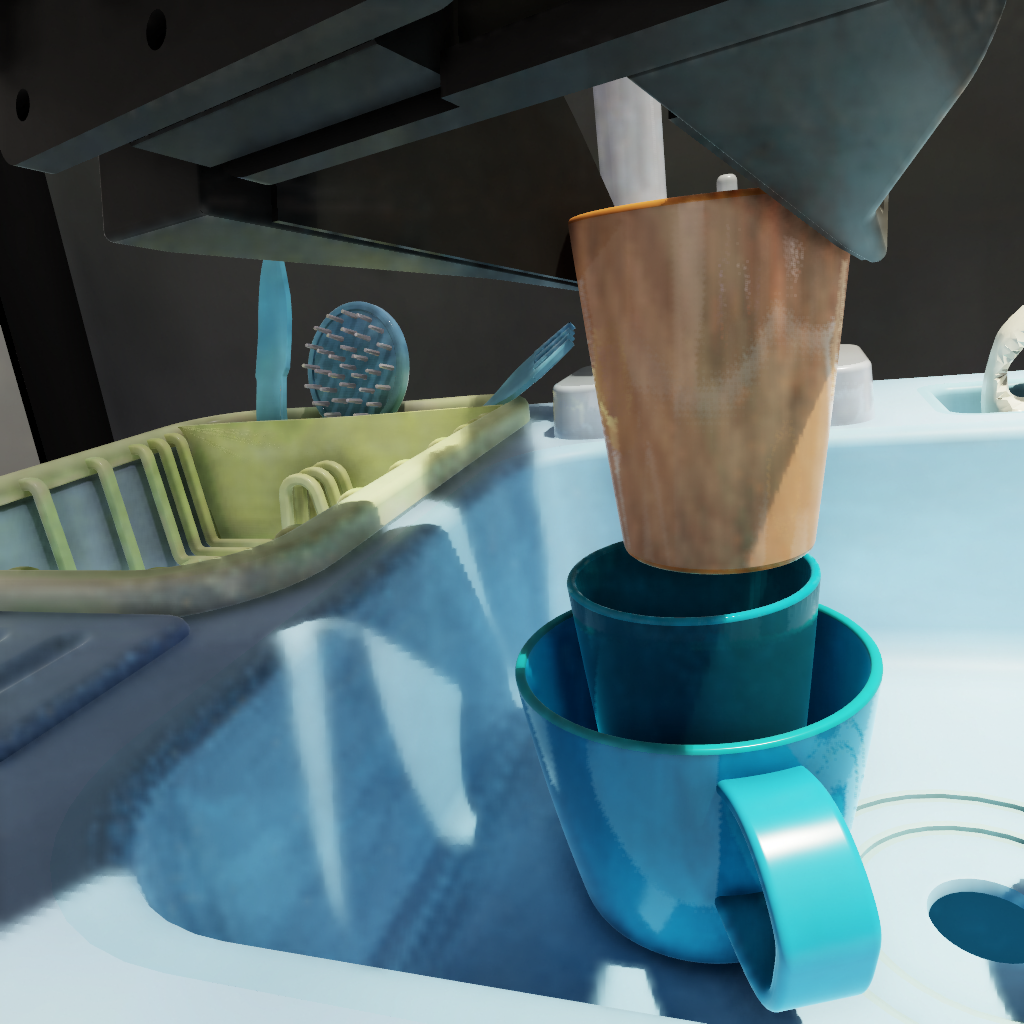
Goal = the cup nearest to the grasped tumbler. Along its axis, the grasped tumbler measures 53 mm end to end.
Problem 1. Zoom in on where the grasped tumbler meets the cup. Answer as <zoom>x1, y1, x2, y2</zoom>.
<zoom>434, 90, 1024, 680</zoom>
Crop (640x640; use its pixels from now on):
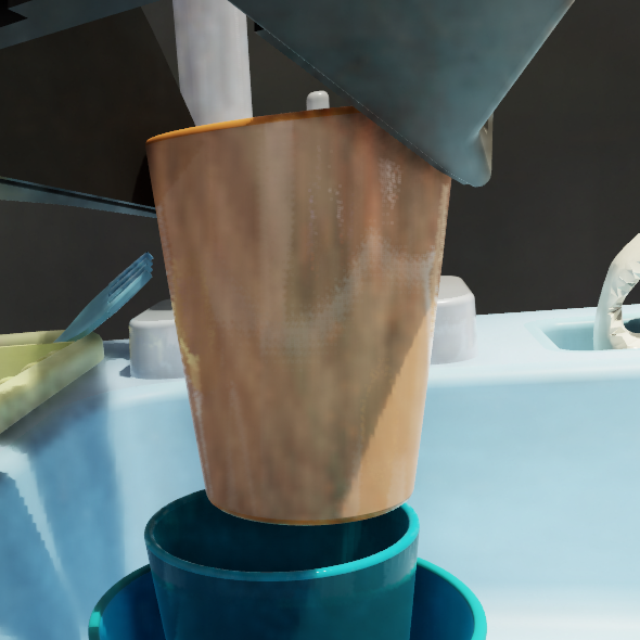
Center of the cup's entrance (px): [277, 519]
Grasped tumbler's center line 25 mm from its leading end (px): [301, 328]
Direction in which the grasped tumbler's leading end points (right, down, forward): [0.10, 0.96, 0.26]
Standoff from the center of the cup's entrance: 4 mm
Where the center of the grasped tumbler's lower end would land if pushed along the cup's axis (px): [308, 517]
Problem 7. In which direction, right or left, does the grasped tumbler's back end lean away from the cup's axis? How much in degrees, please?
Right, 1 deg
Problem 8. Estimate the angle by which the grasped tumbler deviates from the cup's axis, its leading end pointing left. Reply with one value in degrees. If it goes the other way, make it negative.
1
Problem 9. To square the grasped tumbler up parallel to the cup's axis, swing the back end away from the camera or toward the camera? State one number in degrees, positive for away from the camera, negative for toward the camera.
-1
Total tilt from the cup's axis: 2 deg
